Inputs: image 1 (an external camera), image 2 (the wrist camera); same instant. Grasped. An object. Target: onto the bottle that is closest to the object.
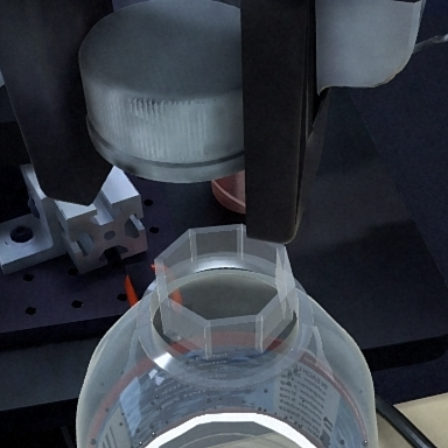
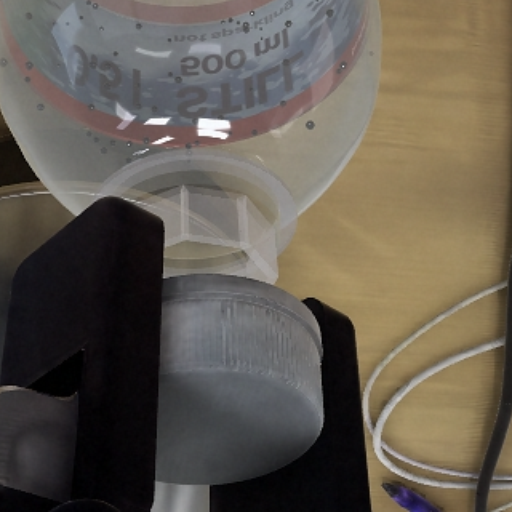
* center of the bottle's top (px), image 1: (224, 272)
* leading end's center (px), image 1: (186, 122)
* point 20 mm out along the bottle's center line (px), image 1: (221, 171)
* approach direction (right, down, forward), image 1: [-0.04, 0.58, 0.81]
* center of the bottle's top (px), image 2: (195, 284)
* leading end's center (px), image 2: (201, 344)
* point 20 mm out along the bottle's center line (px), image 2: (199, 410)
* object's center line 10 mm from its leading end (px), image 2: (204, 417)
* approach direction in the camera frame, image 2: [-0.05, -0.78, 0.62]
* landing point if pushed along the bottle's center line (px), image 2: (197, 222)
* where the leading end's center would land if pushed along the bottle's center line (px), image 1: (193, 217)
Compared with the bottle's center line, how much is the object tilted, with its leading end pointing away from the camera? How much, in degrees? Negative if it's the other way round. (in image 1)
-1
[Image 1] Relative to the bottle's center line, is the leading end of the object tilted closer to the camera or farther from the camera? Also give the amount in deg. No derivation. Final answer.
closer, 1 deg
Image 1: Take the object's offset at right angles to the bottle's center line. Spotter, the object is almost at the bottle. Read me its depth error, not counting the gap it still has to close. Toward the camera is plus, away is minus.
-13.2 mm
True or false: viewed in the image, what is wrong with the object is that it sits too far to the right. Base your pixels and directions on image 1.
False
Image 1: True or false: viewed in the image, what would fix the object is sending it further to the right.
True
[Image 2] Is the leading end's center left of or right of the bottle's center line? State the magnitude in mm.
right, 0.6 mm
